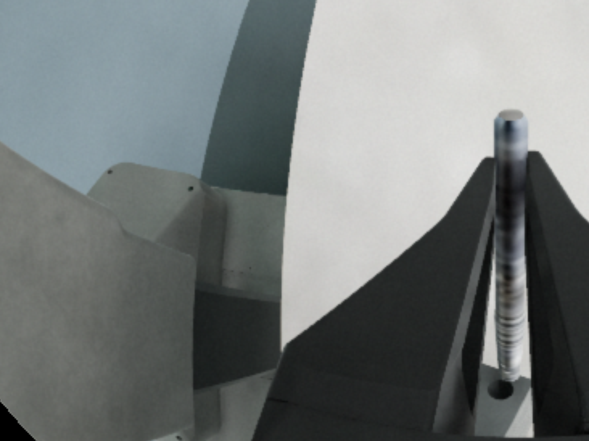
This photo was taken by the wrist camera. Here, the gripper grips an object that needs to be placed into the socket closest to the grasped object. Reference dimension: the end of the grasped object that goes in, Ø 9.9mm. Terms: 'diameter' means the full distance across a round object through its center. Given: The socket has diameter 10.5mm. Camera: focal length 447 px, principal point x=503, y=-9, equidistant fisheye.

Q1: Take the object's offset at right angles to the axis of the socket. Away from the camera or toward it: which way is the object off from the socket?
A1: away

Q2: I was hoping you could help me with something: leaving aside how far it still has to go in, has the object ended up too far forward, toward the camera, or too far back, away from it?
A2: back

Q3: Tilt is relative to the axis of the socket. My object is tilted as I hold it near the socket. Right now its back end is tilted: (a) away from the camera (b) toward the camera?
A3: b

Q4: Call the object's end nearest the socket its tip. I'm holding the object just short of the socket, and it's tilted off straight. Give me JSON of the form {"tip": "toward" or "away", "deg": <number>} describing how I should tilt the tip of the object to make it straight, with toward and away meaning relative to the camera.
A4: {"tip": "toward", "deg": 2}

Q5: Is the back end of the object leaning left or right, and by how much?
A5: Right, 2°

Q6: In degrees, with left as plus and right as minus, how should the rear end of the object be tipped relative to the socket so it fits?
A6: +2°

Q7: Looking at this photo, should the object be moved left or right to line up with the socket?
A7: It should be moved left.

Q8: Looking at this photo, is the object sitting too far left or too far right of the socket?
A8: It's sitting too far right.
